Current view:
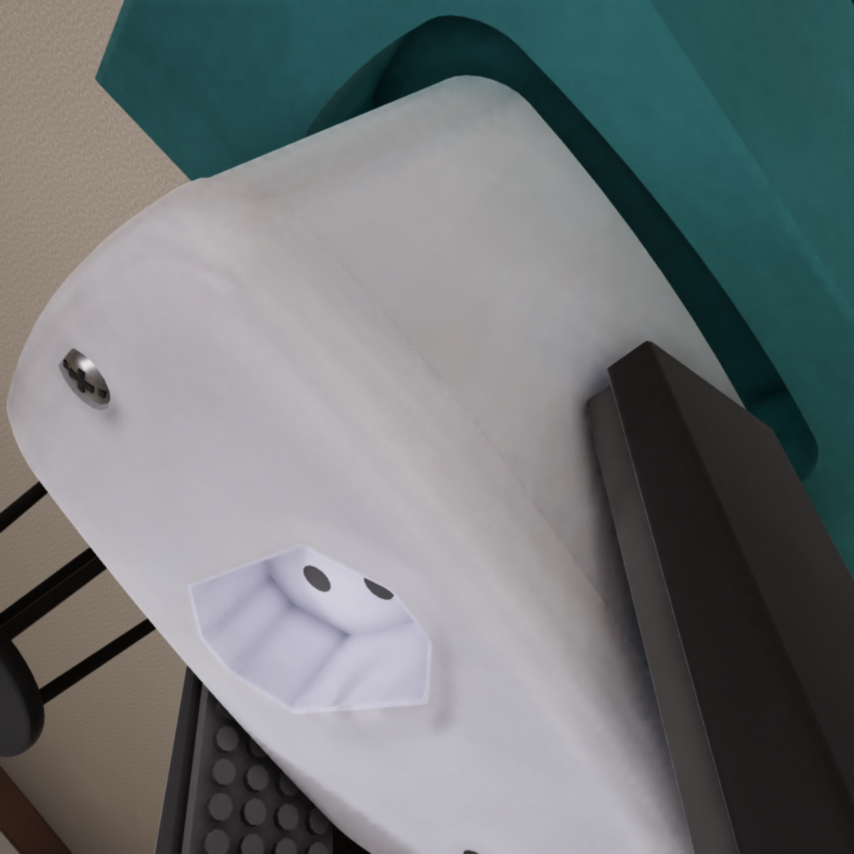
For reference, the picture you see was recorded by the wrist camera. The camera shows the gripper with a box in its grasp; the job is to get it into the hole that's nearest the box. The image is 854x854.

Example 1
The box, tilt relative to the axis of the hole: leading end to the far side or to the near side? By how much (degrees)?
far side, 16.6 degrees

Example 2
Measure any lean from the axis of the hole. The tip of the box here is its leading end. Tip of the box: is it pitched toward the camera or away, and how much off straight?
Away, 16.6°

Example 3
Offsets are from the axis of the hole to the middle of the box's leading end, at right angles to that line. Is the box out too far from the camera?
Yes

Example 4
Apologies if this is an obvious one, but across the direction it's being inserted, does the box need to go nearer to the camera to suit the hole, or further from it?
nearer

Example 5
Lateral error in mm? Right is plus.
5 mm
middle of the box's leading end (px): (509, 399)
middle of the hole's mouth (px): (528, 318)
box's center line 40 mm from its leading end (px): (339, 590)
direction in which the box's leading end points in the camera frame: [0.52, -0.53, 0.67]
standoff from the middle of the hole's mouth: 13 mm
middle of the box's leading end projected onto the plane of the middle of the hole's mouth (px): (552, 339)
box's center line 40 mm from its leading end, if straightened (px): (339, 637)
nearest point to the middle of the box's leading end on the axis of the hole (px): (484, 378)
